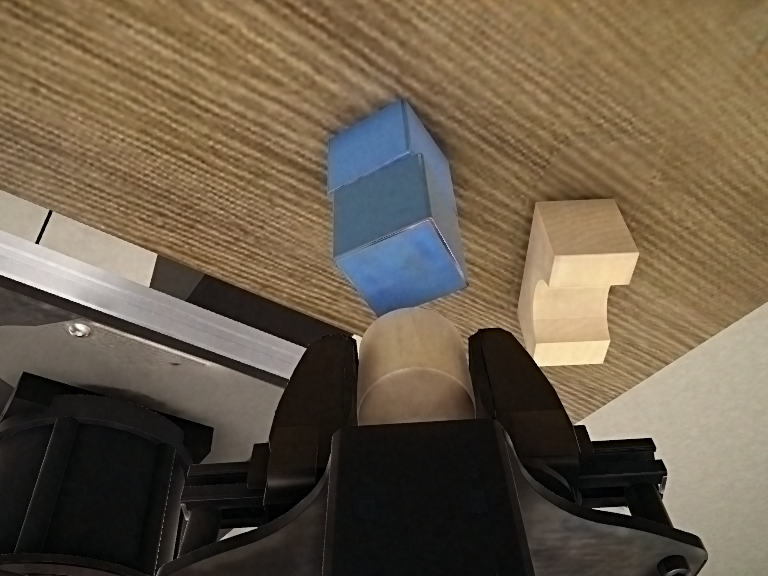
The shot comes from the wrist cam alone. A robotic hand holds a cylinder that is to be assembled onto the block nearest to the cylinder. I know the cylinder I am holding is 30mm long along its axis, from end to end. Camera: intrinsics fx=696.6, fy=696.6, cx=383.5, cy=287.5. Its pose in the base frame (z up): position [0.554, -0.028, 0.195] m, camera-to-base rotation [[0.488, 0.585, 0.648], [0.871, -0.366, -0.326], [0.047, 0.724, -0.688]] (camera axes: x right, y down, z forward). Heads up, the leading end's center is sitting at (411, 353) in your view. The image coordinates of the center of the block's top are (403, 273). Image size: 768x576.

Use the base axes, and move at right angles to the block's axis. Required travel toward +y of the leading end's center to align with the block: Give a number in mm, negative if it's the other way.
6.6
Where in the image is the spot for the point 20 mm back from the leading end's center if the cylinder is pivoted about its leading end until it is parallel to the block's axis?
(417, 413)
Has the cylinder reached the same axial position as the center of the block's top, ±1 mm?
No
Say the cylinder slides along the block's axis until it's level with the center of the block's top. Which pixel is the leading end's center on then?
(407, 311)
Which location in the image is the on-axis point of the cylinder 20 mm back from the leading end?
(414, 395)
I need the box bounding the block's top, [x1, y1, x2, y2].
[329, 217, 473, 321]
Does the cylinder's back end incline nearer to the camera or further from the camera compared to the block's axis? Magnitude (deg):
20.0° nearer
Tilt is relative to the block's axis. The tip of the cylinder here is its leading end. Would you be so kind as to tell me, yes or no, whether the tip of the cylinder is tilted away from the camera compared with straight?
Yes
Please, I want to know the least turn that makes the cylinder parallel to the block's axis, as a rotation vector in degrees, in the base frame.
[8, 18, 0]
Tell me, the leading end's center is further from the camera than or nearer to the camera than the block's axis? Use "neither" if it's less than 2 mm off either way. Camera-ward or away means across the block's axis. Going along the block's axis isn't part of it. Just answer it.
Further
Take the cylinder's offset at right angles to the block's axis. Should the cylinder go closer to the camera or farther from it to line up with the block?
Closer
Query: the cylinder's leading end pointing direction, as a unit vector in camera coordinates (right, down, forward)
[-0.01, -0.45, 0.89]
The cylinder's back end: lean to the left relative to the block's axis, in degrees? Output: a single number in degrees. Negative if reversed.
0.5
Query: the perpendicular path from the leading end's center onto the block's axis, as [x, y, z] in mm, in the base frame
[-14.8, 6.6, 0.0]
